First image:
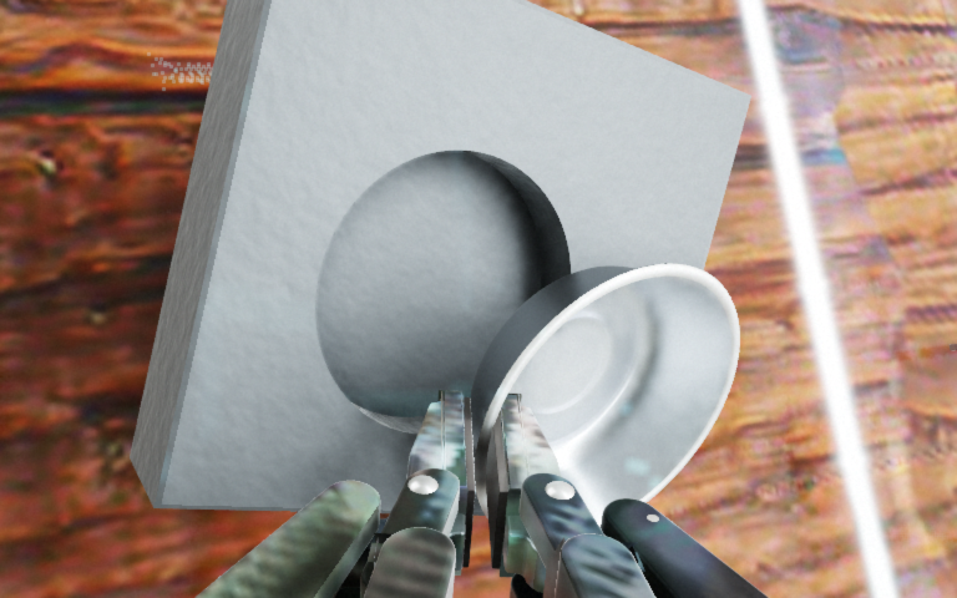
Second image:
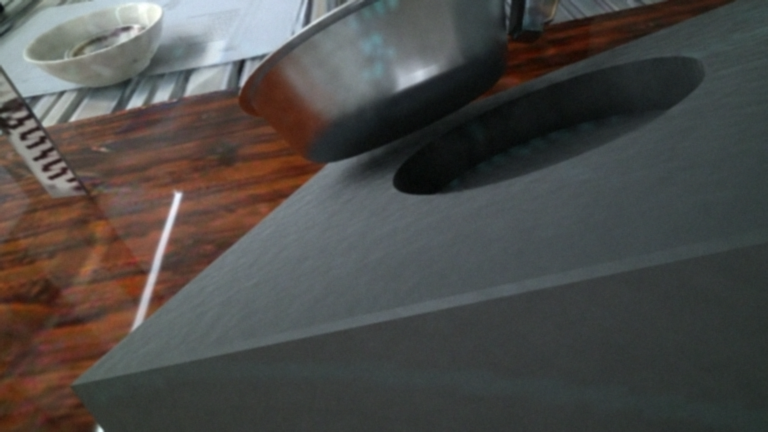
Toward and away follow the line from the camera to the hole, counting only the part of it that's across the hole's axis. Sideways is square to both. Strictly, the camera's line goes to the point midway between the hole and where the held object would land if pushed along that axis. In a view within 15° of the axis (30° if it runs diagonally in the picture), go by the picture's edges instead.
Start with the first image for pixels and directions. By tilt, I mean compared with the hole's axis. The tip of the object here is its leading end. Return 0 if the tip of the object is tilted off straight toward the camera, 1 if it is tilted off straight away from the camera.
0

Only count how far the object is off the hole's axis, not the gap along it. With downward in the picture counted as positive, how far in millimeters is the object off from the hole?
+4.4 mm

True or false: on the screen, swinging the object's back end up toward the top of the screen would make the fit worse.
False

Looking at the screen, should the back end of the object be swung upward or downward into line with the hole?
upward

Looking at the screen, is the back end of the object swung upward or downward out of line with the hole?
downward

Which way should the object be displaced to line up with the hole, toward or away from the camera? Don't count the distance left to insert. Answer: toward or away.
toward
